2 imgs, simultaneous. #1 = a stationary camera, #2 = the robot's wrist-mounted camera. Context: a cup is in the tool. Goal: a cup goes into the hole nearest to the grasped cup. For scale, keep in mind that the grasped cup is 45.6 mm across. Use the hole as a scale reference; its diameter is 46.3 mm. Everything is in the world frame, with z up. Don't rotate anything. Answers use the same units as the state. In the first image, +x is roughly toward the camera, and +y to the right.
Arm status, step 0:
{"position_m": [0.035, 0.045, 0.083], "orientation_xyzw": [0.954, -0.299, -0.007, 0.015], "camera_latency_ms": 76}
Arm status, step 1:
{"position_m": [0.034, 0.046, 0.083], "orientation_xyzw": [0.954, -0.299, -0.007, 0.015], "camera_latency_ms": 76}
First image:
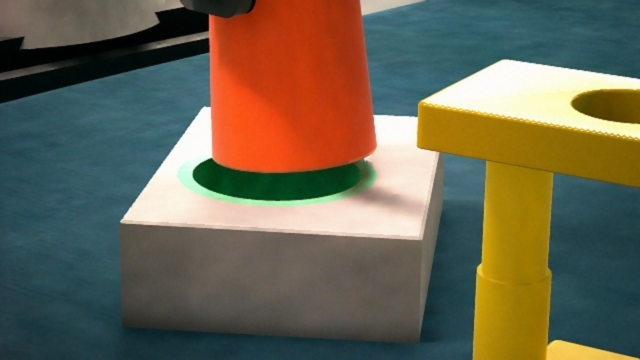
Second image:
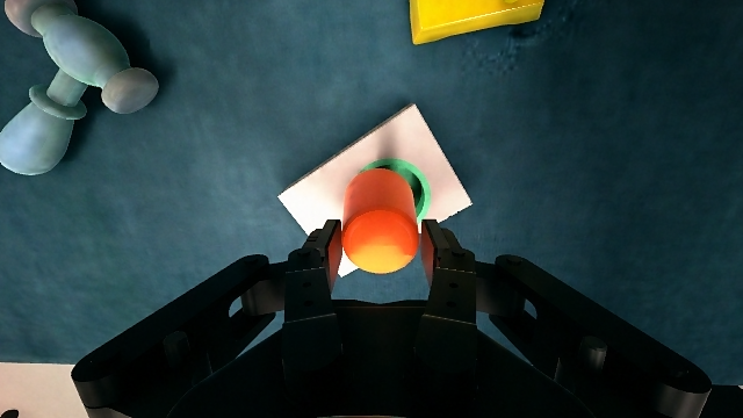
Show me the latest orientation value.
[0.954, -0.299, -0.007, 0.015]

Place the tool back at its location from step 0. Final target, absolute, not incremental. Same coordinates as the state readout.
[0.035, 0.045, 0.083]

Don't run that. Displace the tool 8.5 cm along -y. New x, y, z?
[0.034, -0.039, 0.083]

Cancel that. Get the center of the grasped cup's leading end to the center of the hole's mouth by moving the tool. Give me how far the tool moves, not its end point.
[0.006, -0.004, -0.005]
